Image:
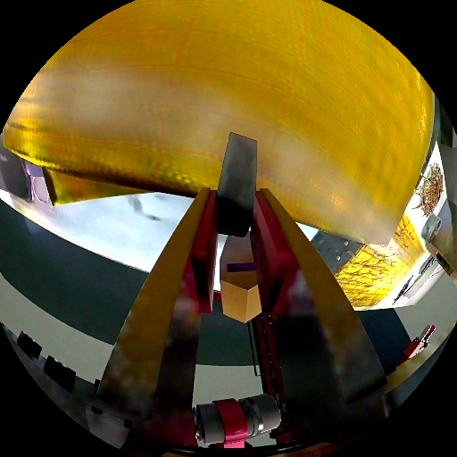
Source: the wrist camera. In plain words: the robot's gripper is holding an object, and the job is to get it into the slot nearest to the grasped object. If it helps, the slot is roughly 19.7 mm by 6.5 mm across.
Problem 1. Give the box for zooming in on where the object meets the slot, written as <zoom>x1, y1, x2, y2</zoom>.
<zoom>130, 90, 380, 340</zoom>
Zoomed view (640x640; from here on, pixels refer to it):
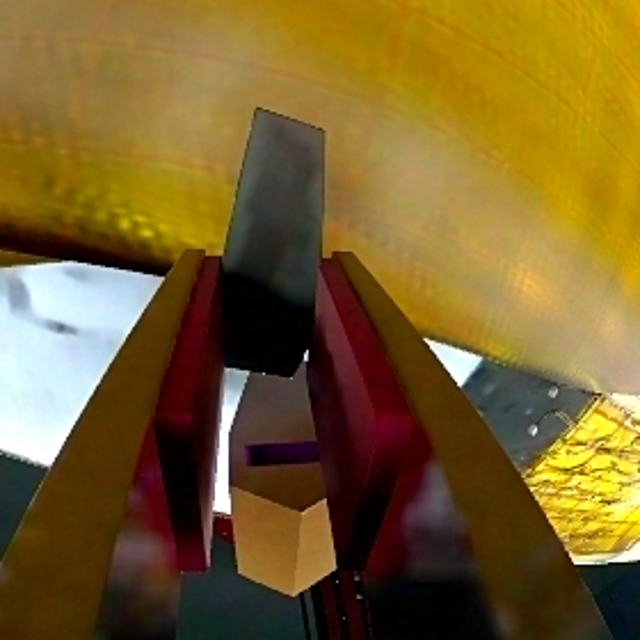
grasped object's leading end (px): (266, 374)
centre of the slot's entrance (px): (292, 453)
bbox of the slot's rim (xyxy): [249, 440, 337, 466]
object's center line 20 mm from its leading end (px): (274, 264)
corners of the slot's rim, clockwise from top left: (249, 445), (332, 440), (337, 460), (250, 466)
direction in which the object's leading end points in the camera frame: [-0.04, 0.87, 0.50]
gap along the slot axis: 28.7 mm
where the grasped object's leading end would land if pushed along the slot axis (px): (267, 479)
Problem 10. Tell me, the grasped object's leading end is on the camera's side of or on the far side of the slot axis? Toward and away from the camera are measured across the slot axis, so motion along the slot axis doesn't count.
camera's side
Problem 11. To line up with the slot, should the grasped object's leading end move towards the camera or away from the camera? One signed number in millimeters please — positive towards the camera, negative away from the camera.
-8.2
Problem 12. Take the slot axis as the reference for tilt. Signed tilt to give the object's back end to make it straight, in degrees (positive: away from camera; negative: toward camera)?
-5°
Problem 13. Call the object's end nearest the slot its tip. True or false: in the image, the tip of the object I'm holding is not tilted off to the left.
False
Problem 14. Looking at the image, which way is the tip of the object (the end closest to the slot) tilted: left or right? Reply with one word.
left
